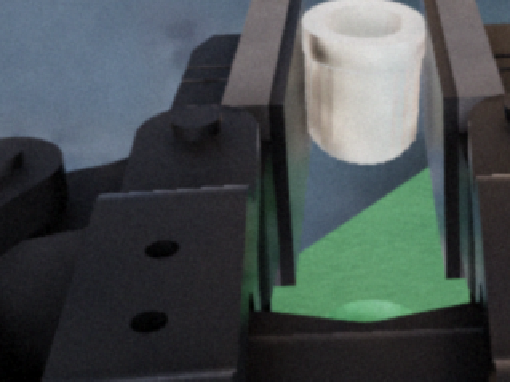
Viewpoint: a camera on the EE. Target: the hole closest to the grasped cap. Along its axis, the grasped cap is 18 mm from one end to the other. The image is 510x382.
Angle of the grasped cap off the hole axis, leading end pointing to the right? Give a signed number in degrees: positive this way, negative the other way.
-0.8
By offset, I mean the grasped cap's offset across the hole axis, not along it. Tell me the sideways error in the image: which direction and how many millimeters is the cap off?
Left, 2.0 mm
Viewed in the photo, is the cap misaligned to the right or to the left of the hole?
Left
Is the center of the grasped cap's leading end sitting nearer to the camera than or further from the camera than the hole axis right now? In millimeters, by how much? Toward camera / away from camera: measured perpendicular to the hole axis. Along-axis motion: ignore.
nearer, 5.0 mm
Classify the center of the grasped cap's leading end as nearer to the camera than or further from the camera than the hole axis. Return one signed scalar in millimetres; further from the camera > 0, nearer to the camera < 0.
-5.0
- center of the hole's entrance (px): [373, 333]
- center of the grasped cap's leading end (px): [362, 142]
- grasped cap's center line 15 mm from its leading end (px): [365, 40]
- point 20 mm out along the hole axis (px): [375, 217]
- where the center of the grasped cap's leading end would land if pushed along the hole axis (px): [359, 354]
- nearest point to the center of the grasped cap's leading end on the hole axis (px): [377, 125]
